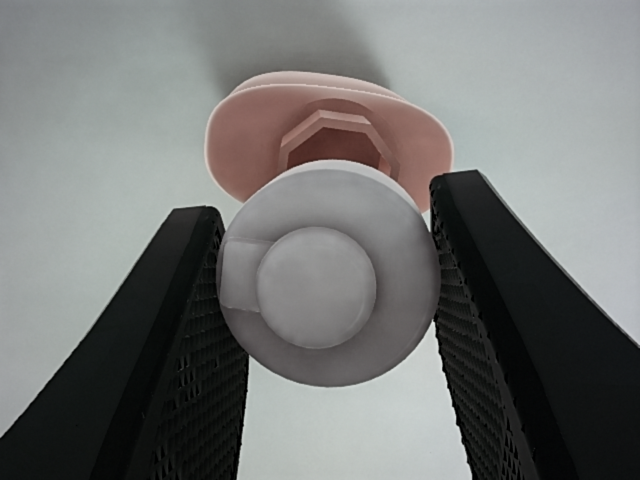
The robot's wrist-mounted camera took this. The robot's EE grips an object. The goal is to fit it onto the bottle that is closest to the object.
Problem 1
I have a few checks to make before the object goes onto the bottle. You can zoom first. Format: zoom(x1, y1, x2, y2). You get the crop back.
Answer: zoom(140, 70, 510, 440)
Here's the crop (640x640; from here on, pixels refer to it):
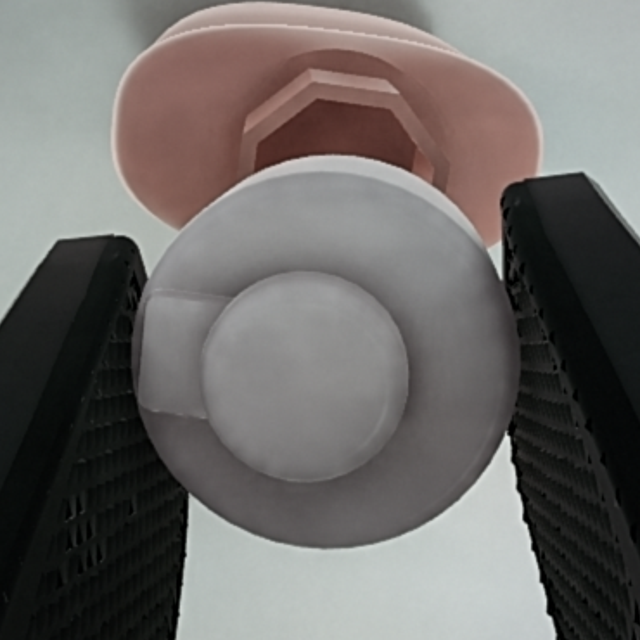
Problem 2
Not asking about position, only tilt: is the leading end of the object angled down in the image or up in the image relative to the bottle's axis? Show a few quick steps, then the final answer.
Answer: Leading end at (334,319)
10 mm back along its center line: (326,353)
If it were straight, that would be at (341,364)
The difference has a component of 11.0 px up in the image
At about 13.88 px/mm, that's 11.0 / 13.88 = 0.8 mm
Its tail end leans asin(0.8 / 10) = 5° that way, so its leading end points down in the image
=> down
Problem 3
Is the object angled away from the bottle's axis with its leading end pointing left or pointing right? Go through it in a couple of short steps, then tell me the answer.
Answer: Leading end at (334,319)
10 mm back along its center line: (326,353)
If it were straight, that would be at (341,364)
The difference has a component of 15.3 px left
At about 14.71 px/mm, that's 15.3 / 14.71 = 1.0 mm
Its tail end leans asin(1.0 / 10) = 6° that way, so its leading end points right
=> right
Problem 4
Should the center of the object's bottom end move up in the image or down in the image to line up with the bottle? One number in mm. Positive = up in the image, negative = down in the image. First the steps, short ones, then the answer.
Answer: Leading end at (334,319), bottle at (341,191)
Gap along the axis ≈ 17.5 mm
Pushed straight on, it lands at (326,261)
Its miss has a component of 70.5 px down in the image
Scale that way ≈ 10.74 px/mm
Offset = 70.5 / 10.74 = 6.6 mm
=> 6.6
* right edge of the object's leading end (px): (502,322)
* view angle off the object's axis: 14 degrees
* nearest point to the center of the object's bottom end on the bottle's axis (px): (353,236)
